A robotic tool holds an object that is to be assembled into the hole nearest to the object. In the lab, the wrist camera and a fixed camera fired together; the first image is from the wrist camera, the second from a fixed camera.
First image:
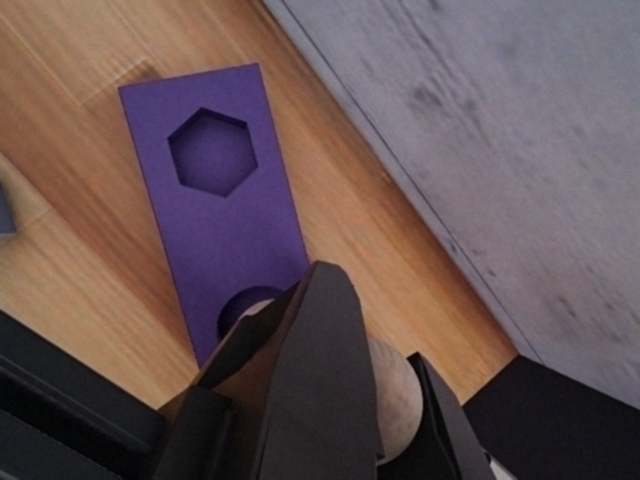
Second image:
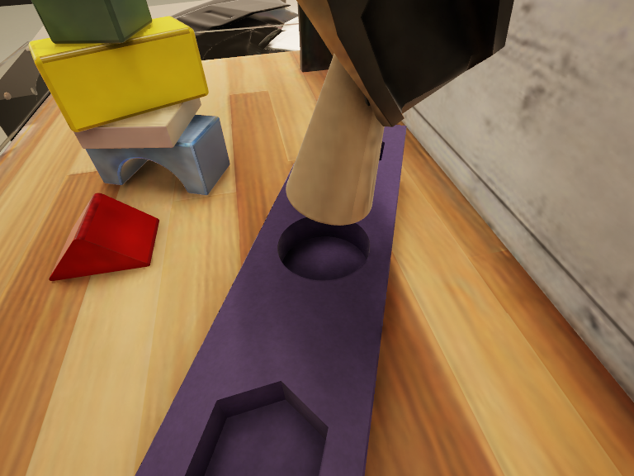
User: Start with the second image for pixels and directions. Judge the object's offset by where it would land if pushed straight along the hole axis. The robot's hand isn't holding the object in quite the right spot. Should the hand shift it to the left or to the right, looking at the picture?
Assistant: It should shift it to the left.
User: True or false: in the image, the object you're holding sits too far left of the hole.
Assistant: False
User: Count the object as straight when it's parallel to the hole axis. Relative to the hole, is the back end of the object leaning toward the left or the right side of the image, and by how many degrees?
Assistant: Toward the right side, 12.4 degrees
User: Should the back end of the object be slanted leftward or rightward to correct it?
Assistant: It should be slanted leftward.
